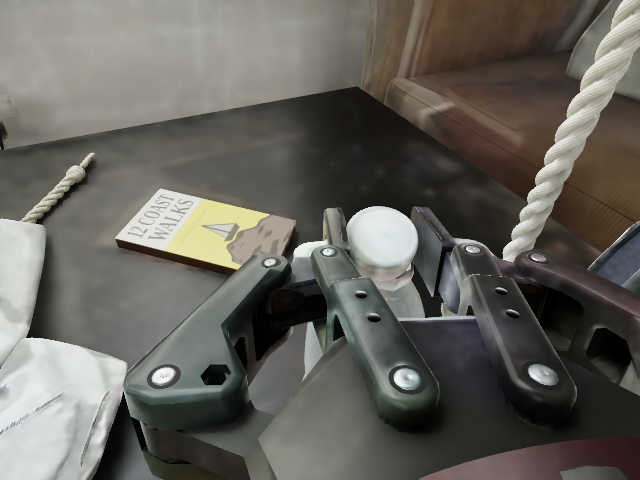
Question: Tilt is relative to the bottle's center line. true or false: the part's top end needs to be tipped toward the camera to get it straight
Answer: false
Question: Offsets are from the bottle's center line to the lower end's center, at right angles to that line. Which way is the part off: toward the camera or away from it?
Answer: Toward the camera, 2 mm.
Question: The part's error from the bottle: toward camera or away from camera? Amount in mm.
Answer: Toward camera, 2 mm.
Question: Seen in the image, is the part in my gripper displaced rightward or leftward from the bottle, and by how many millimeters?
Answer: Leftward, 5 mm
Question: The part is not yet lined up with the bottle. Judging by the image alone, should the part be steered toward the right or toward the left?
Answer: Toward the right
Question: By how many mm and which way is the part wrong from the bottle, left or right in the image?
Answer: 5 mm left
